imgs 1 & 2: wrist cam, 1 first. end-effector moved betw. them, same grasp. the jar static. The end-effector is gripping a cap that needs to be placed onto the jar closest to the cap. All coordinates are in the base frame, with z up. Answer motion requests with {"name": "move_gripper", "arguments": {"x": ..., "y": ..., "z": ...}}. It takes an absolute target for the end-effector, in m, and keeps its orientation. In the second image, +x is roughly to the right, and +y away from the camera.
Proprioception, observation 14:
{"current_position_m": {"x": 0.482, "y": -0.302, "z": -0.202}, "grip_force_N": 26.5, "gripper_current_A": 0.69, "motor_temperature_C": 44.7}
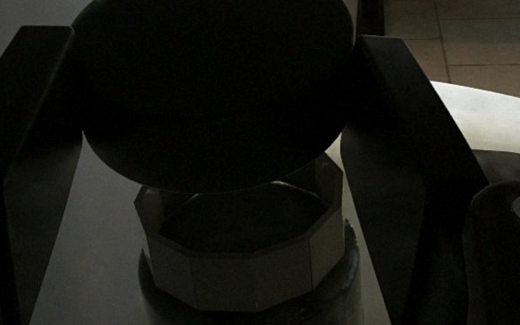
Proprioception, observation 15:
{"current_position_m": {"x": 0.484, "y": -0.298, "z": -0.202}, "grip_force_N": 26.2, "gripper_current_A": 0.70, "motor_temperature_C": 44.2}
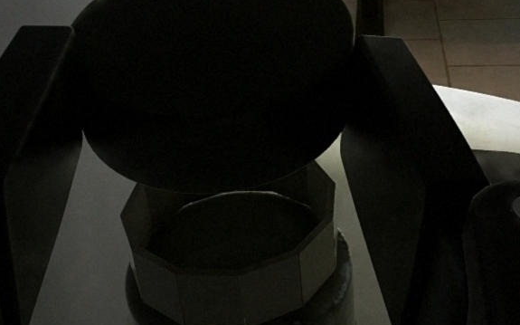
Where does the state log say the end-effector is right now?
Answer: {"x": 0.484, "y": -0.298, "z": -0.202}
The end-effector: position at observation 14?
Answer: {"x": 0.482, "y": -0.302, "z": -0.202}
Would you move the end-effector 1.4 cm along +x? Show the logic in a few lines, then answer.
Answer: Now at {"x": 0.484, "y": -0.298, "z": -0.202}
Move by {"x": 0.014, "y": 0.000, "z": 0.000}
x: 0.484 + 0.014 = 0.498
y: -0.298 + 0.000 = -0.298
z: -0.202 + 0.000 = -0.202
Final answer: {"name": "move_gripper", "arguments": {"x": 0.498, "y": -0.298, "z": -0.202}}
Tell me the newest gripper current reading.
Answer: 0.70 A
